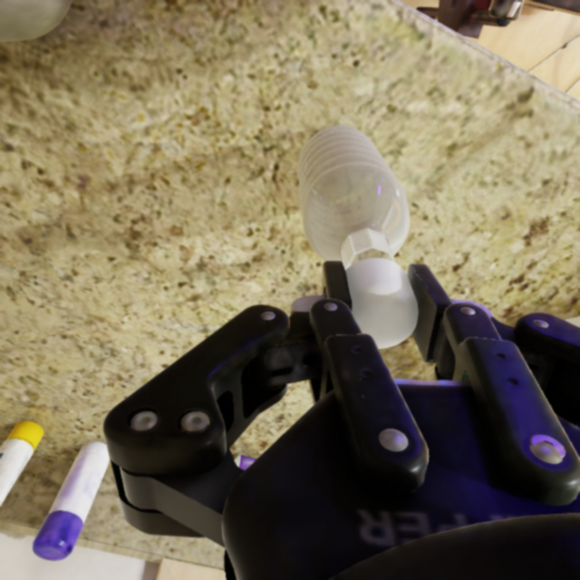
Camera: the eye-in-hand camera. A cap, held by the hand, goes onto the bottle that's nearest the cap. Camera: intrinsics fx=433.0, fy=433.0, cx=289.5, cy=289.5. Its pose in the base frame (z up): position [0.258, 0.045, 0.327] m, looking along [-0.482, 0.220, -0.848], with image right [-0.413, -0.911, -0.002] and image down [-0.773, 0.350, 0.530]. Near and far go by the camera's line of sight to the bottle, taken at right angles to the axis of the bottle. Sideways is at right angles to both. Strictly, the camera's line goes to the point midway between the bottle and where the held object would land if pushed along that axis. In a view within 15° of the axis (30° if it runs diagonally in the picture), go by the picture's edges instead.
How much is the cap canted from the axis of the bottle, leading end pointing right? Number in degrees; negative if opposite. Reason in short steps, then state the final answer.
Leading end at (372, 289)
20 mm back along its center line: (380, 318)
If it were straight, that would be at (381, 319)
The difference has a component of 0.6 px left
At about 2.85 px/mm, that's 0.6 / 2.85 = 0.2 mm
Its back end leans asin(0.2 / 20) = 1° that way, so its leading end points right
Final answer: 1
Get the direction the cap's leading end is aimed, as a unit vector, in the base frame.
[-0.02, -0.01, -1.00]
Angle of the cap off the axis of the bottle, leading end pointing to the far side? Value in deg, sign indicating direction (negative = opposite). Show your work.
If it were straight, the cap would be seen about 33° from end-on
It's seen about 33° from end-on
Its back end leans 33 - 33 = 0°
Final answer: 0
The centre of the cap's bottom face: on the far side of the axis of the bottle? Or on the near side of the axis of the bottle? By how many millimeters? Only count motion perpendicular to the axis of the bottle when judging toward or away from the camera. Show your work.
Leading end at (372, 289), bottle at (371, 269)
Gap along the axis ≈ 22.4 mm
Pushed straight on, it lands at (364, 262)
Its miss has a component of 8.2 px to the near side
Scale that way ≈ 1.95 px/mm
Offset = 8.2 / 1.95 = 4.2 mm
Final answer: near side, 4.2 mm
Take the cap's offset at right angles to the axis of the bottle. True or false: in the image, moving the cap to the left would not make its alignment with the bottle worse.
False
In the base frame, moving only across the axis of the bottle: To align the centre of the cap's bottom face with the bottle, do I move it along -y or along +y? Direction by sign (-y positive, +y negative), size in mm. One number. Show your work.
Move right ≈ 2.1 mm, along [-0.07, -1.00, 0.00]
Move to the far side ≈ 4.2 mm, along [-1.00, 0.07, 0.00]
y: 2.1 × -1.0 + 4.2 × 0.07 = -1.8 mm
Final answer: 1.8
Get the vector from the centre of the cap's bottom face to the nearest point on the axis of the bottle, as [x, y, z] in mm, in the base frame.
[-4.3, -1.8, 0.0]
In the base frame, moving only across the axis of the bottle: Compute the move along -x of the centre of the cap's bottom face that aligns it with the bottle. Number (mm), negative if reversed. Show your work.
Move right ≈ 2.1 mm, along [-0.07, -1.00, 0.00]
Move to the far side ≈ 4.2 mm, along [-1.00, 0.07, 0.00]
x: 2.1 × -0.07 + 4.2 × -1.0 = -4.3 mm
Final answer: 4.3
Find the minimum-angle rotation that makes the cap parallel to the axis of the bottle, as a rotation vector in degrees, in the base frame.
[0, -1, 0]
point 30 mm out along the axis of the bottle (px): (383, 307)
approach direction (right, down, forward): [0.00, -0.53, 0.85]
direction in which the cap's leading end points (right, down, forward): [0.02, -0.52, 0.85]
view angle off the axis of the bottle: 31°
